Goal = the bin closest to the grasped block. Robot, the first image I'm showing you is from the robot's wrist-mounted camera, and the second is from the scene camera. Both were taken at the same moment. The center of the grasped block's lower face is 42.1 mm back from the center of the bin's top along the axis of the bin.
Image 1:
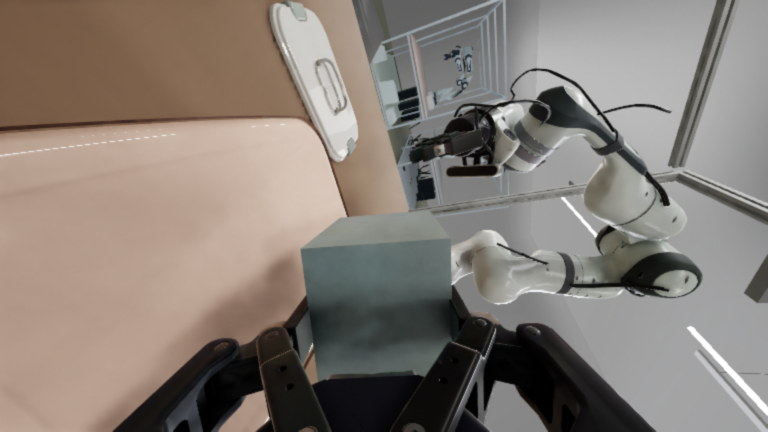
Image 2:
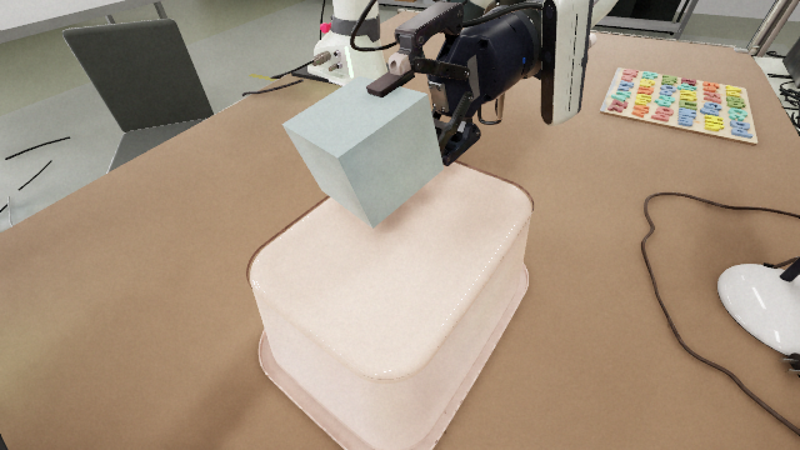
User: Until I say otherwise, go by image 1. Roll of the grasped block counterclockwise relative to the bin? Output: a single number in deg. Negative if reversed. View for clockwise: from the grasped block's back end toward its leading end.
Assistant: -12
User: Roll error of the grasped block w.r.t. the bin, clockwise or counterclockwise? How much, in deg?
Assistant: clockwise, 12°
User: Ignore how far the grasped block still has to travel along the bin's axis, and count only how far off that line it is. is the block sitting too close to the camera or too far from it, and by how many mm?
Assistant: too far from the camera, 10.0 mm
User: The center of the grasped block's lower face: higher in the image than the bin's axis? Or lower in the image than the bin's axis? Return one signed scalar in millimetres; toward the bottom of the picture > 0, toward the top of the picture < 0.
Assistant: 30.7
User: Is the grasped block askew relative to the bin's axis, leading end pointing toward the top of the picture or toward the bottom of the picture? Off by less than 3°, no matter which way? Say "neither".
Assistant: neither
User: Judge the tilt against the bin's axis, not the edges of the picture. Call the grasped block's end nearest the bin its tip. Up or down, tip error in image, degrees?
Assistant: Up 2°
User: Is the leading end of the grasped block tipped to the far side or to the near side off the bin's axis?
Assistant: near side
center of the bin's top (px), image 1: (274, 251)
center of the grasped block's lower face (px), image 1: (331, 288)
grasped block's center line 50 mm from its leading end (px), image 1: (399, 284)
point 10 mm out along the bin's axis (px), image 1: (285, 250)
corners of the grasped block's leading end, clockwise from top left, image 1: (299, 248), (338, 217), (348, 310), (319, 395)
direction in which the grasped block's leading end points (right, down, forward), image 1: [-1.00, 0.07, 0.05]
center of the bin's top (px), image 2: (402, 228)
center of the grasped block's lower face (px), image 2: (380, 180)
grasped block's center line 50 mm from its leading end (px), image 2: (363, 138)
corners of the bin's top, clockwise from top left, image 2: (255, 266), (406, 151), (524, 197), (393, 368)
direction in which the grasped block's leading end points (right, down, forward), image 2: [0.27, 0.64, 0.72]
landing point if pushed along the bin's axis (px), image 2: (382, 212)
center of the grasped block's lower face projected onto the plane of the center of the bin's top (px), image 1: (283, 290)
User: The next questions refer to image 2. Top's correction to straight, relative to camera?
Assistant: 3° away from the camera.
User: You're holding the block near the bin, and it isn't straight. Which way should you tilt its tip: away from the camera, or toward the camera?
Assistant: toward
